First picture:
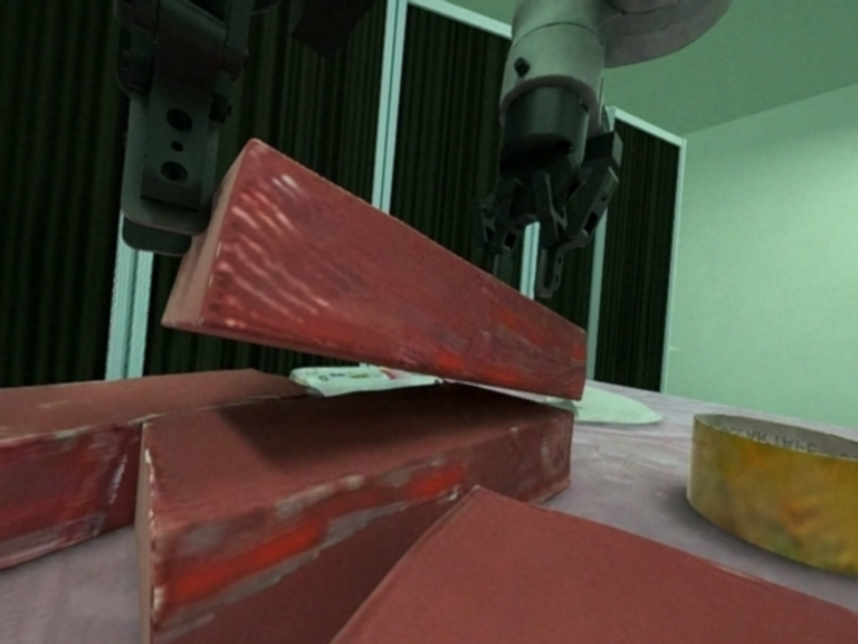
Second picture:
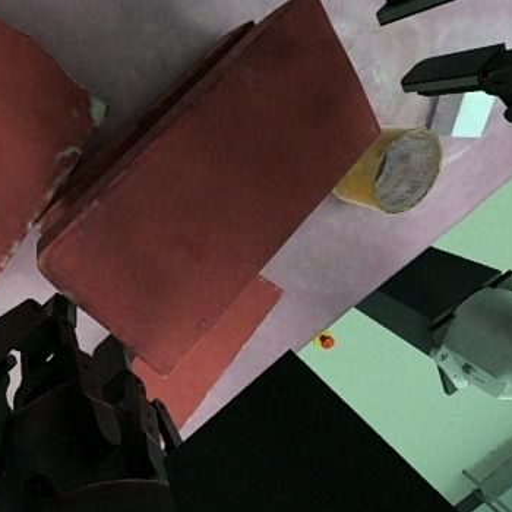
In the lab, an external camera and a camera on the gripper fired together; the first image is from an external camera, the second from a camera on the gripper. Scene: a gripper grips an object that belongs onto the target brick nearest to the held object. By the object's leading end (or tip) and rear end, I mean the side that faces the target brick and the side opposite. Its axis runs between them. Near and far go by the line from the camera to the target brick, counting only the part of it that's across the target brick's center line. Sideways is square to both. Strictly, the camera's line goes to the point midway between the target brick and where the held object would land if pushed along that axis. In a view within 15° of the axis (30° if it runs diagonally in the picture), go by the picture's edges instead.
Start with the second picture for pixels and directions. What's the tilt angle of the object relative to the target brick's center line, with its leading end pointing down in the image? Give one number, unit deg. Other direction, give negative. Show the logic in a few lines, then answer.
Leading end at (198, 184)
50 mm back along its center line: (237, 186)
If it were straight, that would be at (229, 199)
The difference has a component of 15.9 px up in the image
At about 1.61 px/mm, that's 15.9 / 1.61 = 9.9 mm
Its rear end leans asin(9.9 / 50) = 11° that way, so its leading end points down in the image
So: +11

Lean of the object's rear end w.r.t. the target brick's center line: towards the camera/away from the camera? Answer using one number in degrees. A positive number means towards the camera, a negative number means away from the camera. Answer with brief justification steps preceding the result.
Leading end at (198, 184)
50 mm back along its center line: (237, 186)
If it were straight, that would be at (229, 199)
The difference has a component of 1.1 px away from the camera
At about 1.35 px/mm, that's 1.1 / 1.35 = 0.8 mm
Its rear end leans asin(0.8 / 50) = 1° that way, so its leading end points towards the camera
So: -1

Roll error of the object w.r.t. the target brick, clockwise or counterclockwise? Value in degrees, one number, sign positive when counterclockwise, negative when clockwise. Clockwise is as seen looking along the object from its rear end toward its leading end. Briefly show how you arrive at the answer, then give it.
Across its leading end, its midline runs from (90, 297) to (294, 84)
Matched to the target brick, that would run from (89, 296) to (295, 85)
So it's rolled about 1° counterclockwise
So: +1

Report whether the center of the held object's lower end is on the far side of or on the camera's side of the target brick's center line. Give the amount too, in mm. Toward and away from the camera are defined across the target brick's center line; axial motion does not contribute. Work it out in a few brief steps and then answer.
The second picture: leading end at (198, 184), target brick at (181, 177)
The first picture: leading end at (412, 371), target brick at (399, 411)
Let g be the gap along the axis, d the offset away from the second picture's camera, and s the offset downward in the second picture
s ≈ -1.5 mm
In the second picture it looks 14.9 mm out along the axis: 0.38 g + 0.92 d + 0.01 s = 14.9
In the first picture it looks 24.0 mm out along the axis: 0.96 g - 0.13 d - 0.24 s = 24.0
Solving: g = 25.4 mm, d = 5.7 mm
So: Far side, 5.7 mm
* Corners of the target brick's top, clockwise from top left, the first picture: (141, 411), (458, 380), (577, 410), (152, 540)
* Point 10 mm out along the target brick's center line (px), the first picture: (400, 395)
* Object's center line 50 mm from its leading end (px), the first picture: (426, 293)
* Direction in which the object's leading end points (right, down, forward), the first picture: [-0.17, 0.97, -0.17]
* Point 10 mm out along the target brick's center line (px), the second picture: (185, 179)
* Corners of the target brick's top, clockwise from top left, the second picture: (25, 221), (254, 14), (316, 139), (121, 307)
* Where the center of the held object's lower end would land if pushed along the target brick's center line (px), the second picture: (187, 178)
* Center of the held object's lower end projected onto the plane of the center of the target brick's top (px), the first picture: (408, 412)

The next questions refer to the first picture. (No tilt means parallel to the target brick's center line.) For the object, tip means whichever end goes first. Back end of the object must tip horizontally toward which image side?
Left

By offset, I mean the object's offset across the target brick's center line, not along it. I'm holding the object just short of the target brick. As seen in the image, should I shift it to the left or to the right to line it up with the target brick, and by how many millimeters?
To the left, 5.7 mm
